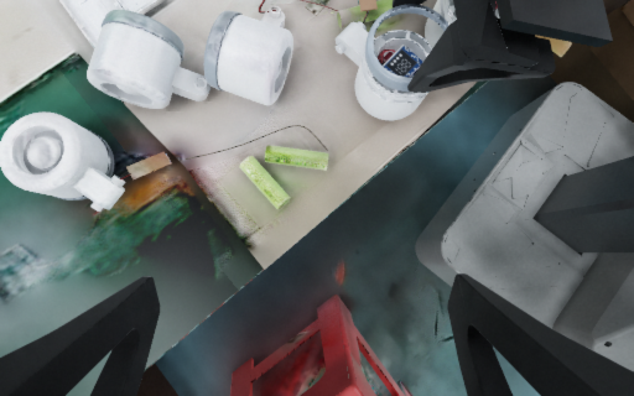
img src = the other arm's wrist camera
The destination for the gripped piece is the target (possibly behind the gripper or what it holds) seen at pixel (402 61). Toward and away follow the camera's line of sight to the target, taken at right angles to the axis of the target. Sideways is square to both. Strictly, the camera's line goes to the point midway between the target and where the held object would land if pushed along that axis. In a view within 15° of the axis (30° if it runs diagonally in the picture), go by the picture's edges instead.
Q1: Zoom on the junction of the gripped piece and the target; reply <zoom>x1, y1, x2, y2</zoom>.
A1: <zoom>330, 0, 460, 130</zoom>
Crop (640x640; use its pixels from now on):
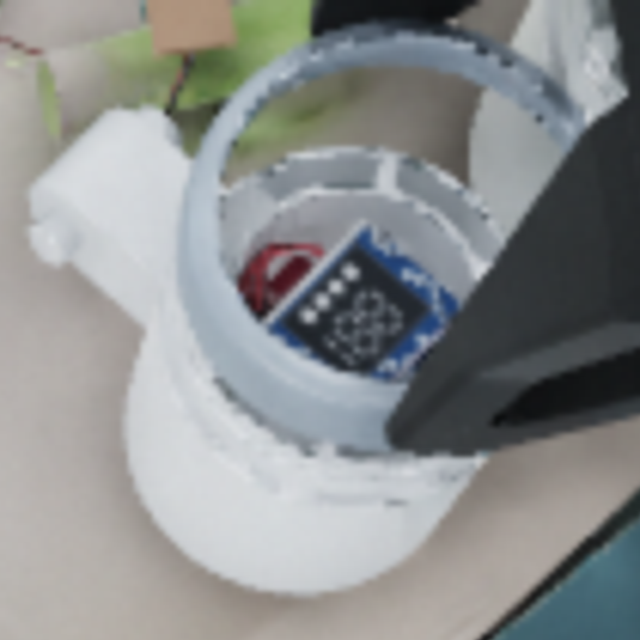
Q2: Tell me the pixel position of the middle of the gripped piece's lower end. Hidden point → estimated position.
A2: (387, 250)
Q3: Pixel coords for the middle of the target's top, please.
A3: (358, 304)
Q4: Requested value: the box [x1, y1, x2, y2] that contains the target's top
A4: [186, 144, 528, 468]
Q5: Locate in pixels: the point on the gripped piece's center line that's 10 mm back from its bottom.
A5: (398, 212)
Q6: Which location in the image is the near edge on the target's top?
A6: (285, 451)
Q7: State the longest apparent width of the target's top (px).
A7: 345 px
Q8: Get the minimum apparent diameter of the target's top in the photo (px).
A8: 320 px
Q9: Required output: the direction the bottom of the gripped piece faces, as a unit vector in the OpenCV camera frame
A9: [0.08, 0.14, 0.99]
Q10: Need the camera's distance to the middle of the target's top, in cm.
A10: 30.7 cm
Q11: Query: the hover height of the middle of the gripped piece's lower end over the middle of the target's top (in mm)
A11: 15.3 mm
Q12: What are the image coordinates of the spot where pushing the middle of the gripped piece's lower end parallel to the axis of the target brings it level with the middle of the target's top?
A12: (360, 303)
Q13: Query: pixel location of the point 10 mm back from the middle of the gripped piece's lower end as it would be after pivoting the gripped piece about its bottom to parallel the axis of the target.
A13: (406, 212)
